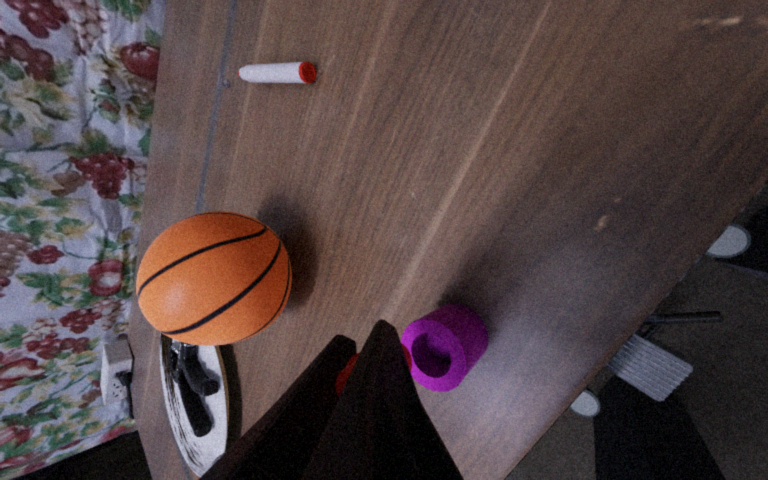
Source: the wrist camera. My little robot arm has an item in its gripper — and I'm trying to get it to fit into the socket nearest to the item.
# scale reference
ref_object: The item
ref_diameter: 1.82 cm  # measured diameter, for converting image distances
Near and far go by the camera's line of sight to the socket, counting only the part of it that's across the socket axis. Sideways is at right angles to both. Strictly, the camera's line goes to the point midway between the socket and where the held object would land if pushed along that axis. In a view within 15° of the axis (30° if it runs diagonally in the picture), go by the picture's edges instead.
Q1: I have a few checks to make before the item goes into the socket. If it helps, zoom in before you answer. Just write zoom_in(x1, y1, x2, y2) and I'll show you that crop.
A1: zoom_in(340, 280, 460, 400)
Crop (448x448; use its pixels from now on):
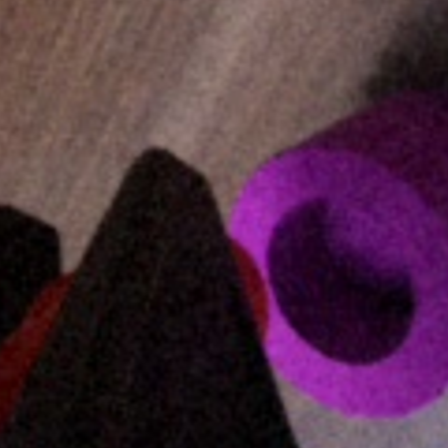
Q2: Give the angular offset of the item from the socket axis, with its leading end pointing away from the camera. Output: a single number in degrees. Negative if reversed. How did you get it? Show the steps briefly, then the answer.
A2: If it were straight, the item would be seen about 42° from end-on
It's seen about 24° from end-on
Its tail end leans 42 - 24 = 18° towards the camera, so its leading end points away from the camera
Answer: 18
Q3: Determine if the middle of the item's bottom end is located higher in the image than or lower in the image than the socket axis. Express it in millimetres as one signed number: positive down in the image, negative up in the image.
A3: -7.9
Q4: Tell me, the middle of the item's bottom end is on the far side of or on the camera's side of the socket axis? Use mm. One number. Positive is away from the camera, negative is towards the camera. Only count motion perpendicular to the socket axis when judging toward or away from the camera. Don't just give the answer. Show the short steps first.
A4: Leading end at (199, 301), socket at (336, 280)
Gap along the axis ≈ 25.8 mm
Pushed straight in, it lands at (301, 232)
Its miss has a component of 1.8 px away from the camera
Scale that way ≈ 5.77 px/mm
Offset = 1.8 / 5.77 = 0.3 mm
Answer: 0.3
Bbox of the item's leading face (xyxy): [132, 223, 270, 382]
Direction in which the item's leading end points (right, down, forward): [0.38, 0.18, 0.91]
